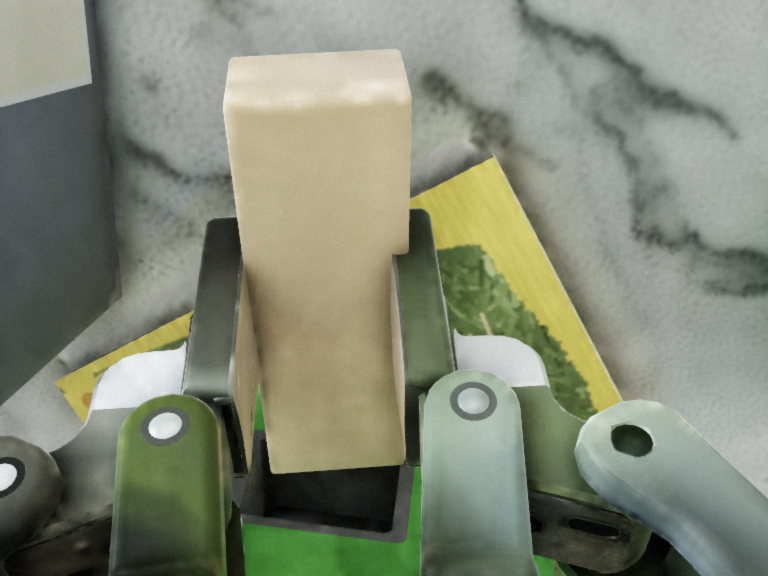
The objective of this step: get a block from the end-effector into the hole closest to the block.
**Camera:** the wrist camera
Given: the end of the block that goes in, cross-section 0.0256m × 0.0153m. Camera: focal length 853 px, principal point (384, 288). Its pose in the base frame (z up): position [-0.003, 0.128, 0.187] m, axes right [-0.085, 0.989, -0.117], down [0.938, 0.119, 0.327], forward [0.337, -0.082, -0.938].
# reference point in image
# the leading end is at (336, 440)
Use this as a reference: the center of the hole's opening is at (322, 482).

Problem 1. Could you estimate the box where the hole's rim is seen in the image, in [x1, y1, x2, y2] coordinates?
[236, 437, 402, 533]
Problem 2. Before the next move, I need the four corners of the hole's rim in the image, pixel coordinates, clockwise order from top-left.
(261, 437), (402, 455), (390, 533), (236, 513)
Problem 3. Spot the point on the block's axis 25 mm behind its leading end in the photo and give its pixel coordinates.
(327, 344)
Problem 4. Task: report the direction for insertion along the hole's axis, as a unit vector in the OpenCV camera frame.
[-0.04, 0.79, 0.61]
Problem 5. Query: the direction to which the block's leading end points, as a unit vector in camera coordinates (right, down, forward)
[0.03, 0.78, 0.63]
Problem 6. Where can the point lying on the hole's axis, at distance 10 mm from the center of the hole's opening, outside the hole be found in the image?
(322, 448)
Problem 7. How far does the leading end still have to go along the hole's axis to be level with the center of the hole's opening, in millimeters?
10 mm
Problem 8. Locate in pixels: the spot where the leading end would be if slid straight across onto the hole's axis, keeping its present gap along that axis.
(322, 448)
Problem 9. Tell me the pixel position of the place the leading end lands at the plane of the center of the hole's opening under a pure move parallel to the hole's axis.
(336, 474)
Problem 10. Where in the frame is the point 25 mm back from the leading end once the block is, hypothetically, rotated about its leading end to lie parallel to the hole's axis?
(336, 342)
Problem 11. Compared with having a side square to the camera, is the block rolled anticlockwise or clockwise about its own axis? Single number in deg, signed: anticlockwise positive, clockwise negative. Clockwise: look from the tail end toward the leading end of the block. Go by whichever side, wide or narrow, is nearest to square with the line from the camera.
-2
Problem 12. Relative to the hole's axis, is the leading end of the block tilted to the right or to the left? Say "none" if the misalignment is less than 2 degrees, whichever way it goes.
right
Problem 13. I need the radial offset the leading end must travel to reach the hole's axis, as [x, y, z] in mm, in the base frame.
[0.8, -2.3, 2.4]
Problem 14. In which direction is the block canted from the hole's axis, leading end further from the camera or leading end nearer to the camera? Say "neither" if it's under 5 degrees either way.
neither
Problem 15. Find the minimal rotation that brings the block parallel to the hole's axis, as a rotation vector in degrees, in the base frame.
[-1, -2, -3]
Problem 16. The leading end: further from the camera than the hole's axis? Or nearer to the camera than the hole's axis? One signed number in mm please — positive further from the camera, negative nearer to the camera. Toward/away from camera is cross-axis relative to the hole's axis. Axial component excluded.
2
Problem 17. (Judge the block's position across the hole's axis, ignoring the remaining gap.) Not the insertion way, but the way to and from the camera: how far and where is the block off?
2 mm too far from the camera
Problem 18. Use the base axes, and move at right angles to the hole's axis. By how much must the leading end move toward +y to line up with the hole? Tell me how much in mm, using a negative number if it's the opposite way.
-2
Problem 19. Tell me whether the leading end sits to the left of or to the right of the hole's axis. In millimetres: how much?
right, 3 mm
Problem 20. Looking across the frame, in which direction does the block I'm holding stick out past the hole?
To the right.
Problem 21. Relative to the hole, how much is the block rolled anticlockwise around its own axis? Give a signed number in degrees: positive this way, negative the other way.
12
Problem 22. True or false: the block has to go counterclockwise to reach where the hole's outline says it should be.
False.
